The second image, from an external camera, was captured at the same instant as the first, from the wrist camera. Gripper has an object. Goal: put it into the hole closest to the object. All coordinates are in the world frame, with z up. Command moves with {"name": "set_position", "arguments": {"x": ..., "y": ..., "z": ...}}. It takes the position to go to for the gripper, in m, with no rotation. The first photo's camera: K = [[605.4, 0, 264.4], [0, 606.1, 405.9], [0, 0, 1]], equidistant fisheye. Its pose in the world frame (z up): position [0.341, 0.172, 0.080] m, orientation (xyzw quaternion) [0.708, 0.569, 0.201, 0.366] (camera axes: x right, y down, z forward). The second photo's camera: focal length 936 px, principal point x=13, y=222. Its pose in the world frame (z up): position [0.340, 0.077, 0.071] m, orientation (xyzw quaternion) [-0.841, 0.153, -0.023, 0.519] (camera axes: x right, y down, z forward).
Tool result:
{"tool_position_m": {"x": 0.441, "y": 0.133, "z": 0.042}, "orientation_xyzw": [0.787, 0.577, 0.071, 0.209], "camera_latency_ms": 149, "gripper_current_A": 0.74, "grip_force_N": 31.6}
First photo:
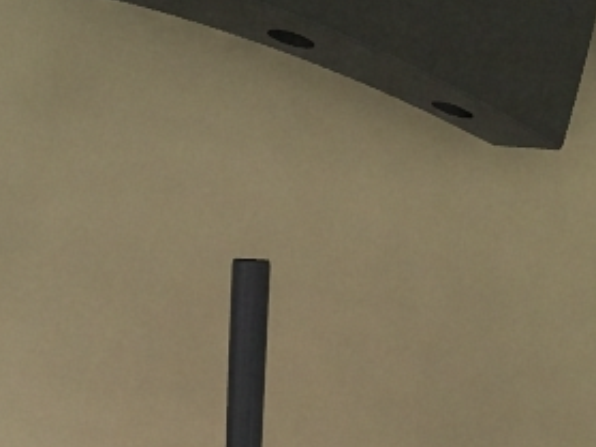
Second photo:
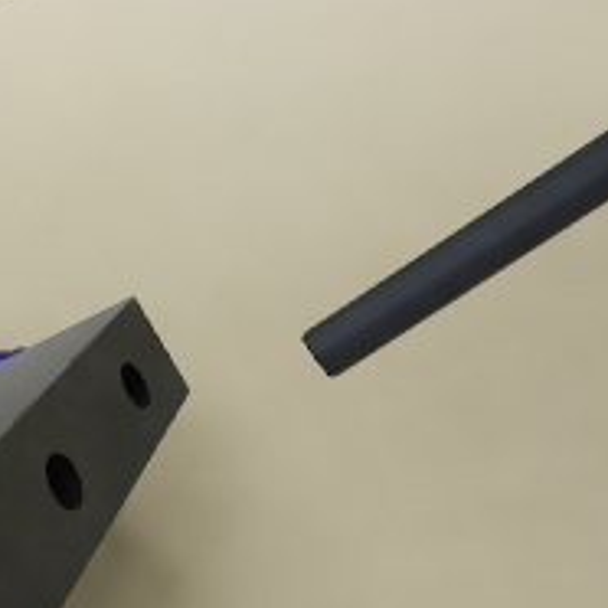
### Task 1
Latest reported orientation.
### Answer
[0.787, 0.577, 0.071, 0.209]
